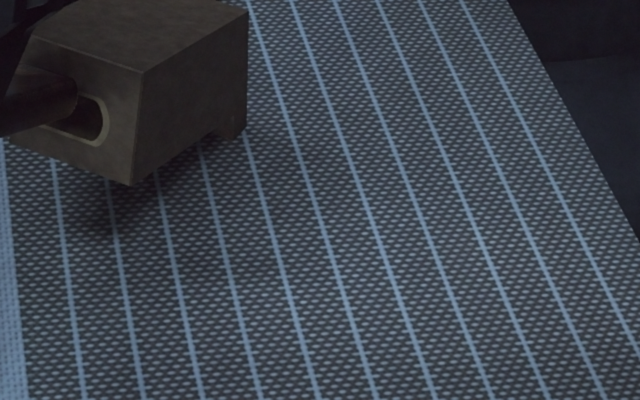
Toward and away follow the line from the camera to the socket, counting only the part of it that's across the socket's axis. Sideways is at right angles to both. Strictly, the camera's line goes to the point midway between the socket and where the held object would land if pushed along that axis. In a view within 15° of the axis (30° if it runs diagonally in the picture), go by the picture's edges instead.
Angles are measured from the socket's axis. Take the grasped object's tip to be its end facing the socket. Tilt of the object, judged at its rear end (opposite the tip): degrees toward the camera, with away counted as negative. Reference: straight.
11.3°

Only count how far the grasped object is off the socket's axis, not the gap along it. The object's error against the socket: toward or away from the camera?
Away

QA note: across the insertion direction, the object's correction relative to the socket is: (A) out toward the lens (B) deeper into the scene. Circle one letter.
A

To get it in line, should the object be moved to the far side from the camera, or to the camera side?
To the camera side, 1.2 mm.

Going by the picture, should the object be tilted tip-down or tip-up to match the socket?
tip-up

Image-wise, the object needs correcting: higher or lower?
Lower

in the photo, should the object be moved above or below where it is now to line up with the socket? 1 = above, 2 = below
2
